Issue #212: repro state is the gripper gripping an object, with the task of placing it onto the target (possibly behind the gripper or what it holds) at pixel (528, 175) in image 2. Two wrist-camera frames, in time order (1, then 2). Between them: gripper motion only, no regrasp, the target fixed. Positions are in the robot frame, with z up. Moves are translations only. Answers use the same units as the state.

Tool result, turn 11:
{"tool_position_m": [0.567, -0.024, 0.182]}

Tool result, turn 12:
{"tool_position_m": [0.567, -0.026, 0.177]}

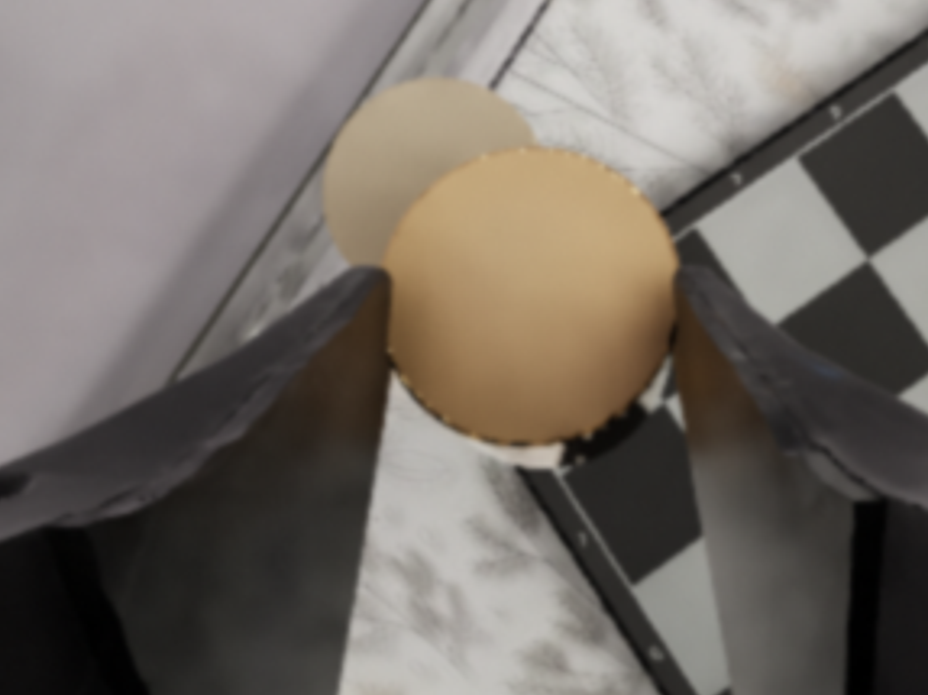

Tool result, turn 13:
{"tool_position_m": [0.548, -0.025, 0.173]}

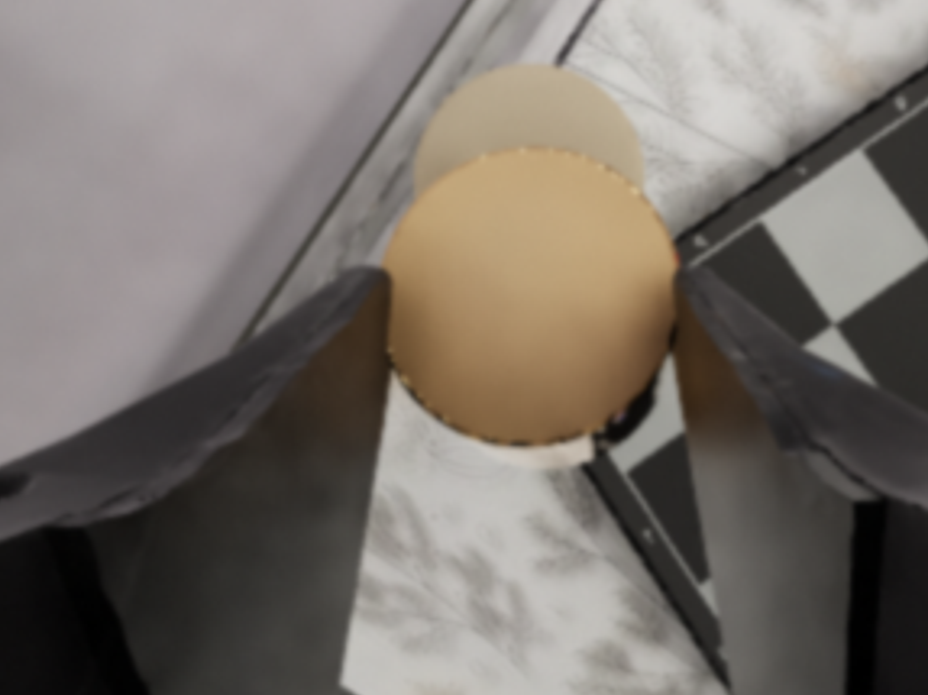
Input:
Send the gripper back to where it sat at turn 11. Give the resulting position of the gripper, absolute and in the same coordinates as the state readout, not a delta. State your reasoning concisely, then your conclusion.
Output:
Now at [0.548, -0.025, 0.173]
Move by [0.019, 0.001, 0.009]
x: 0.548 + 0.019 = 0.567
y: -0.025 + 0.001 = -0.024
z: 0.173 + 0.009 = 0.182
So: [0.567, -0.024, 0.182]
